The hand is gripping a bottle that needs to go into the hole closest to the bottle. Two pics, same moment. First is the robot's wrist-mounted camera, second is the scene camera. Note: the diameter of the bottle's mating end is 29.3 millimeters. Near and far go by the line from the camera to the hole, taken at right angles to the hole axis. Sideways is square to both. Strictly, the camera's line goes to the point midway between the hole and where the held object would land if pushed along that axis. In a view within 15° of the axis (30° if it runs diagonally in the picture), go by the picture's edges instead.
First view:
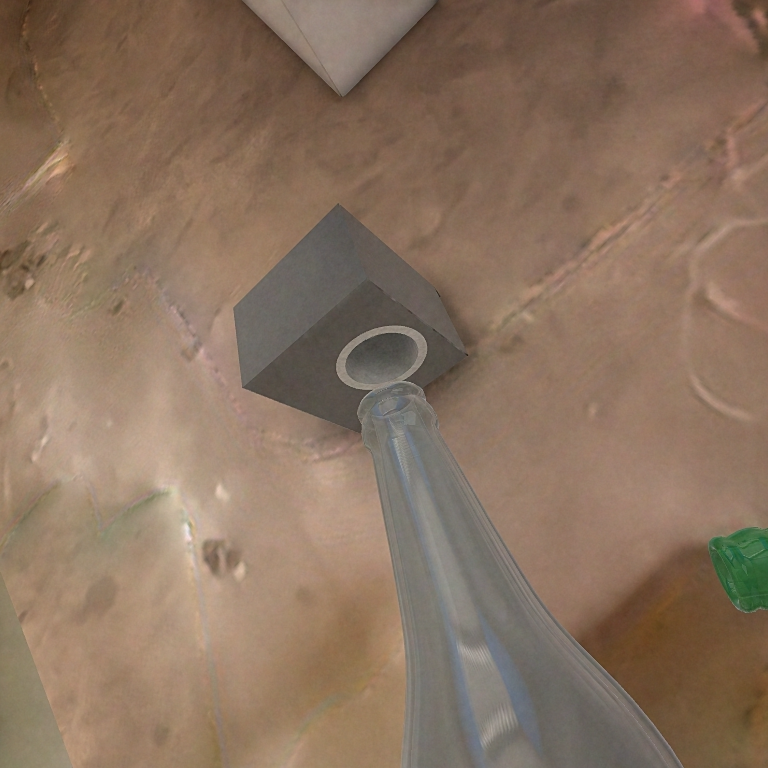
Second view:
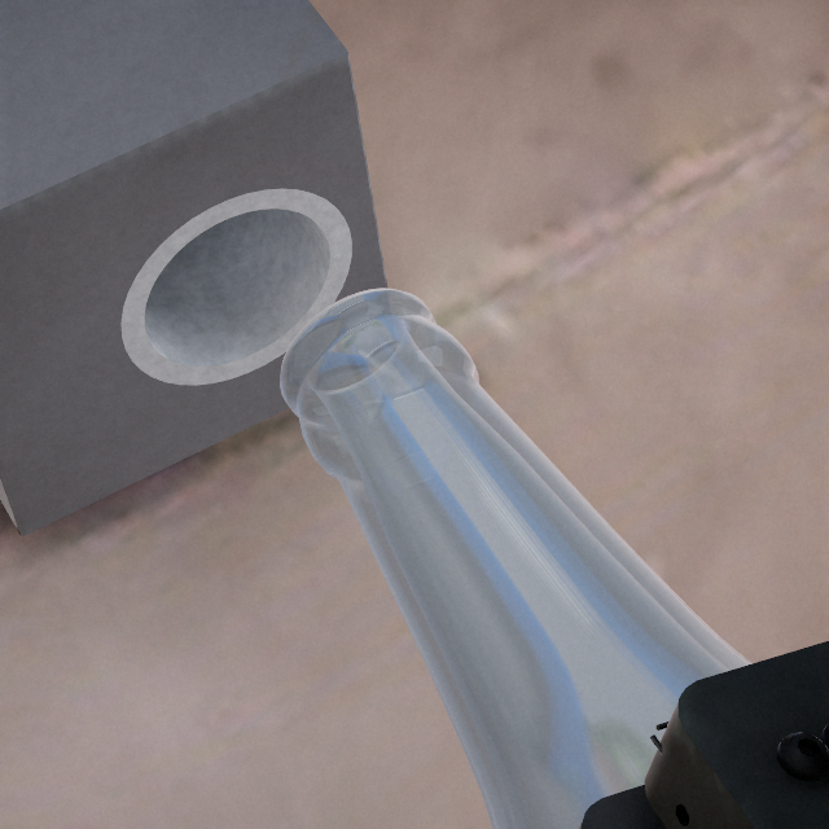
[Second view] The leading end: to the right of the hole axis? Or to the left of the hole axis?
Right
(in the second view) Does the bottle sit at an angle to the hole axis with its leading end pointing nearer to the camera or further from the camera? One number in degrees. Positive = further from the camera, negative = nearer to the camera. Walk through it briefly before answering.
If it were straight, the bottle would be seen about 53° from end-on
It's seen about 55° from end-on
Its rear end leans 55 - 53 = 2° further from the camera, so its leading end points nearer to the camera
Final answer: -2
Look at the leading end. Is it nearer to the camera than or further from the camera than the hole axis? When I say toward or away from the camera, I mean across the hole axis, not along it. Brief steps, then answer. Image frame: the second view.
The second view: leading end at (350, 344), hole at (238, 289)
The first view: leading end at (389, 400), hole at (382, 359)
Let g be the gap along the axis, d the offset away from the second view's camera, and s the offset to the right in the second view
s ≈ 10.0 mm
In the second view it looks 17.2 mm out along the axis: 0.77 g + 0.63 d - 0.01 s = 17.2
In the first view it looks -2.7 mm across the axis (right is positive): 0.67 d + 0.74 s = -2.7
Solving: g = 34.8 mm, d = -15.1 mm
Final answer: Nearer
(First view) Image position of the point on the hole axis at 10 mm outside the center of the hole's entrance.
(388, 376)
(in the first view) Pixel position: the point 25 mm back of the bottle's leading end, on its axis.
(409, 456)
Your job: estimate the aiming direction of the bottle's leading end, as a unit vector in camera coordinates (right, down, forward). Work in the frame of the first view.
[-0.29, -0.78, 0.55]
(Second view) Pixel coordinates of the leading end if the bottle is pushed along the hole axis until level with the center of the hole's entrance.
(254, 208)
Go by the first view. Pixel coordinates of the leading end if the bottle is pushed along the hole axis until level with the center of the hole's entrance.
(367, 337)
